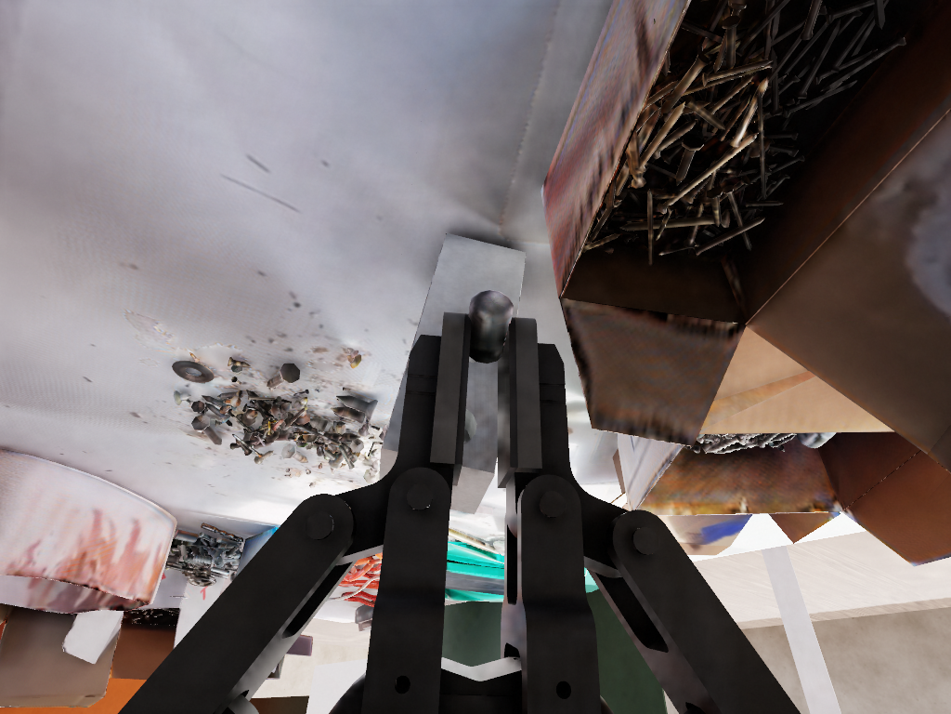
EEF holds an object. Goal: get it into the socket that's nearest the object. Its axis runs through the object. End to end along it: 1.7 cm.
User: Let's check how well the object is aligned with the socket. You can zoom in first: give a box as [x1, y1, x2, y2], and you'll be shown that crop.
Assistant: [340, 260, 590, 510]
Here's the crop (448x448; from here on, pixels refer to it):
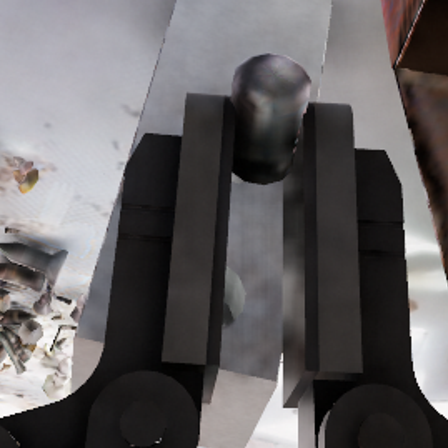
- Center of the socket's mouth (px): [206, 293]
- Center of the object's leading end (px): [259, 155]
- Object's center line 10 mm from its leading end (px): [267, 110]
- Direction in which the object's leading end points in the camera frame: [-0.08, 0.58, 0.81]
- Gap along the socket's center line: 25.1 mm
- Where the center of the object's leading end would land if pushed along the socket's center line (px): [231, 246]
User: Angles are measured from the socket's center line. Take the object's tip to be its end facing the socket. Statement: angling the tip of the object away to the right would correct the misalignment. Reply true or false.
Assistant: false
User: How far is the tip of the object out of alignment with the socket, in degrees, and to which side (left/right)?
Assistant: 5 degrees, right
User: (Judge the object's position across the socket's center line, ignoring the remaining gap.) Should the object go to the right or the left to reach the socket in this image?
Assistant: The left
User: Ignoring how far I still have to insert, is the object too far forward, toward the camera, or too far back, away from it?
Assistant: It's too far back.
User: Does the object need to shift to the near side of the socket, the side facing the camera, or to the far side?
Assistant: near
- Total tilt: 5°
